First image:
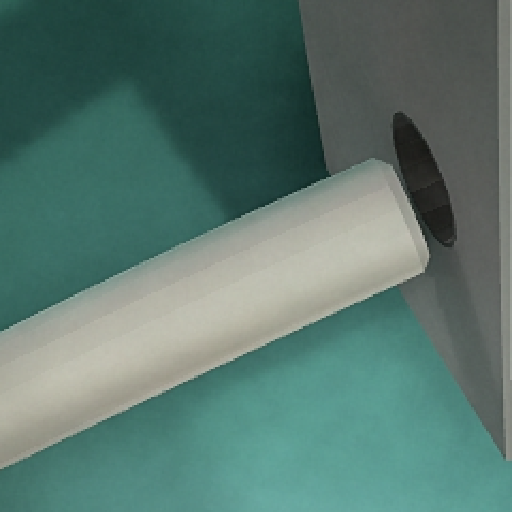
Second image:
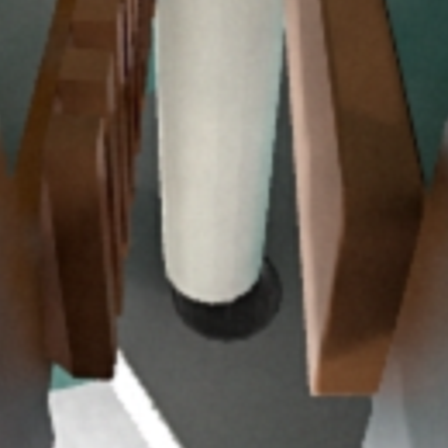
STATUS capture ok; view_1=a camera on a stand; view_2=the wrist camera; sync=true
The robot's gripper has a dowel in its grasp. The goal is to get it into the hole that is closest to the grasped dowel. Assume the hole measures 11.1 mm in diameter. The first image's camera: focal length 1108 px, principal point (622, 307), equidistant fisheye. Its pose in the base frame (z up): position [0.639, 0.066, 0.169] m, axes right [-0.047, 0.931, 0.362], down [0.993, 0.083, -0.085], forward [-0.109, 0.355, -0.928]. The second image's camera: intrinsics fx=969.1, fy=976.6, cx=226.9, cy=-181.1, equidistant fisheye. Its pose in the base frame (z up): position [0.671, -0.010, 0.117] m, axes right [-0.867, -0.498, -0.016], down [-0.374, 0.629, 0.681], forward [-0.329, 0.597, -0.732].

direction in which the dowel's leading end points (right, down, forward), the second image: [-0.03, 0.83, 0.55]
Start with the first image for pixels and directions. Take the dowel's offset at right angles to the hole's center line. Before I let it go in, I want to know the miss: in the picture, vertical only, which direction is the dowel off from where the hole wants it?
Down
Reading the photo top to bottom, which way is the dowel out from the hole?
Toward the bottom
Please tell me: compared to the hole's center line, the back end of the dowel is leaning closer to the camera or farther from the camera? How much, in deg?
9° farther
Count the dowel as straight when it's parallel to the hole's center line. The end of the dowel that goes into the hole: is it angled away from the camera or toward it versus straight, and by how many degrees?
Toward the camera, 9°
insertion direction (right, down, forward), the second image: [-0.02, 0.73, 0.68]
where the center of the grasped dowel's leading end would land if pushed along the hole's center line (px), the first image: (424, 203)
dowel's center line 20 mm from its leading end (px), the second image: (215, 160)
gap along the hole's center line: 1.5 mm
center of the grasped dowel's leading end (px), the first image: (408, 210)
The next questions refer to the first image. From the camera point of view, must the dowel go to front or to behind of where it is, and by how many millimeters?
To front, 2.3 mm
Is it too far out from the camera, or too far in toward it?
Too far out from the camera, 2.3 mm.
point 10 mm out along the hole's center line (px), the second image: (229, 258)
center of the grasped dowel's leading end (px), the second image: (212, 265)
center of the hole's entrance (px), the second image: (227, 290)
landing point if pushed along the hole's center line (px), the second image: (212, 270)
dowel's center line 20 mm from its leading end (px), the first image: (194, 307)
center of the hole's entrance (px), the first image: (422, 180)
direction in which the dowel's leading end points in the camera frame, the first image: [0.89, -0.41, 0.21]
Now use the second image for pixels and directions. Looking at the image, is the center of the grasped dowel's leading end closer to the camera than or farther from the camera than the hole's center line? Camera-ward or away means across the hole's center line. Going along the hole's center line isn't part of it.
farther
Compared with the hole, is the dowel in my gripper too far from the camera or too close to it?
It's too far from the camera.
